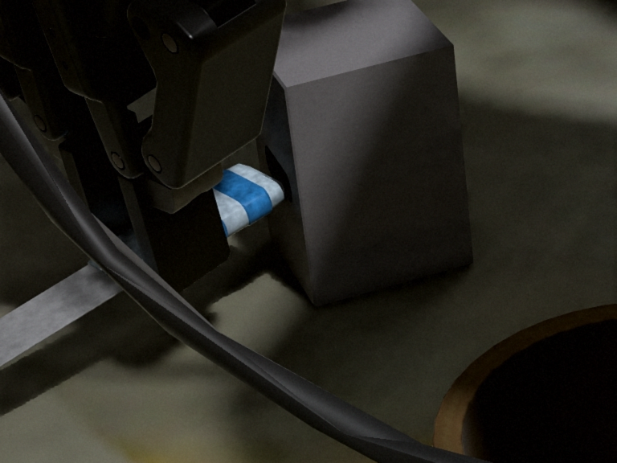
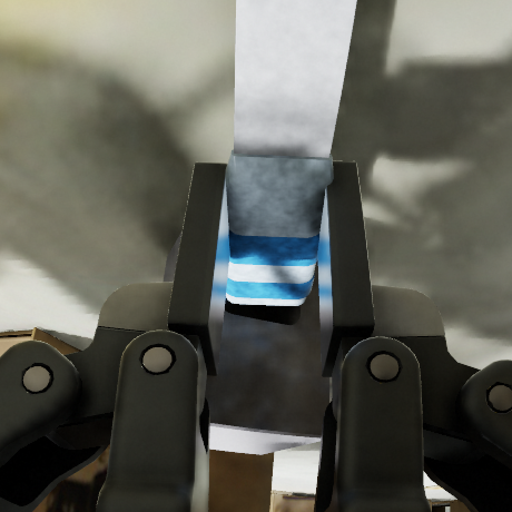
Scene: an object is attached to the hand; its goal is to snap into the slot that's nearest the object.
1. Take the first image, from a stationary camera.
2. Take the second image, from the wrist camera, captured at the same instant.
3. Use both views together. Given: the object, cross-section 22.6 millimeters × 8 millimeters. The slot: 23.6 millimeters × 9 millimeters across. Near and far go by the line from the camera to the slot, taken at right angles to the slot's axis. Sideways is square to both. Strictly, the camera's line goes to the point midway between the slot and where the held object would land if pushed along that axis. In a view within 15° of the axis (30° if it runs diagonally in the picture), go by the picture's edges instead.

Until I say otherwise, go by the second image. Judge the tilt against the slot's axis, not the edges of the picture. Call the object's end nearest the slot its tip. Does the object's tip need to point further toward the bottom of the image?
No
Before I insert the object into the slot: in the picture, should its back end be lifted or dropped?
Dropped
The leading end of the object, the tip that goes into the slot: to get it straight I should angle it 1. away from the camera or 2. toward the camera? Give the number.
2
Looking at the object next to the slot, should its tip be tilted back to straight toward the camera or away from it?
Its tip should be tilted back toward the camera.
